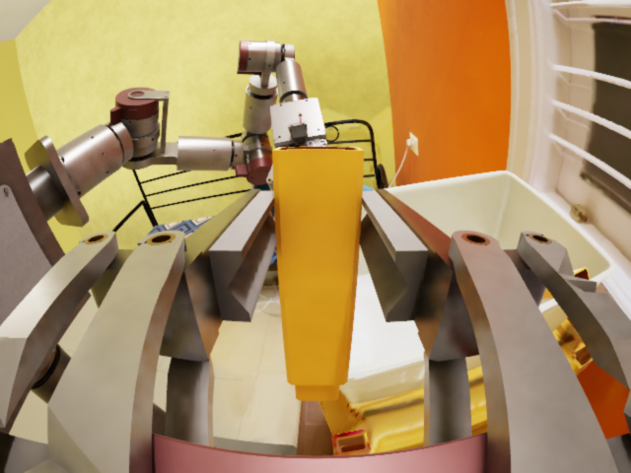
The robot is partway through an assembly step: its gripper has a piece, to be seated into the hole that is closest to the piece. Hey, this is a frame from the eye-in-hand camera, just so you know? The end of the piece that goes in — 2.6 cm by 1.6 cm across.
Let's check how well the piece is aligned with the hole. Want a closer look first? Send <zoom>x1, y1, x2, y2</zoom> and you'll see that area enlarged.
<zoom>200, 250, 420, 470</zoom>
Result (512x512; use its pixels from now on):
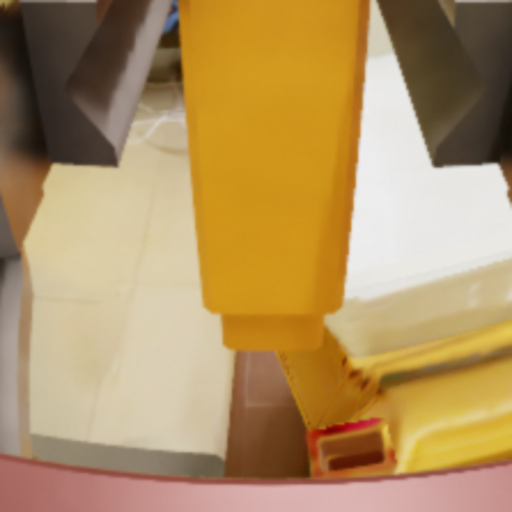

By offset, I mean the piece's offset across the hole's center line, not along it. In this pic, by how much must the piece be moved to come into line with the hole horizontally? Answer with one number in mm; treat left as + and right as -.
-11.9 mm

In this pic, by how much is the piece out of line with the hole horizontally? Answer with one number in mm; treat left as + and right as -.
+11.9 mm

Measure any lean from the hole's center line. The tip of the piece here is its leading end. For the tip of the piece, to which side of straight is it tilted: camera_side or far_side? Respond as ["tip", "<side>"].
["tip", "camera_side"]

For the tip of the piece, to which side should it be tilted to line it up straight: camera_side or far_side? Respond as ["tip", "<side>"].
["tip", "far_side"]

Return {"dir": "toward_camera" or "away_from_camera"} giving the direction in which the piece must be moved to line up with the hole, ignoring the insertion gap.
{"dir": "toward_camera"}

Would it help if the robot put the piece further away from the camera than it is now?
No

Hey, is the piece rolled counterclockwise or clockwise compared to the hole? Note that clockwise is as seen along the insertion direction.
Clockwise

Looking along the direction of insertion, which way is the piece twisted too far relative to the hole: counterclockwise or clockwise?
clockwise

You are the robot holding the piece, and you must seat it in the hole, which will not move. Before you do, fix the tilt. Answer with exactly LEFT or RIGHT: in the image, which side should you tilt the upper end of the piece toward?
LEFT

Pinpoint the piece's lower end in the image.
(272, 327)

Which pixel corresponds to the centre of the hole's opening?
(351, 449)

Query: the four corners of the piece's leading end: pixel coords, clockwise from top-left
(225, 305), (319, 305), (322, 349), (222, 349)

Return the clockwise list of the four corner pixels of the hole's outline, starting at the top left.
(316, 436), (380, 426), (387, 462), (321, 473)

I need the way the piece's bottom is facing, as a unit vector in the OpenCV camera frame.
[0.00, 0.93, 0.36]

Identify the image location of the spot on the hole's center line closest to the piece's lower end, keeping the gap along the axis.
(323, 340)

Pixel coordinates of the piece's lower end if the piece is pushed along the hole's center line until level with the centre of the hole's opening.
(318, 441)

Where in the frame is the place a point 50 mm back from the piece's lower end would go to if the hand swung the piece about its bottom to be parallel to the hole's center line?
(235, 229)

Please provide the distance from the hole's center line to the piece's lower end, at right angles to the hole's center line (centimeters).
1.46 cm
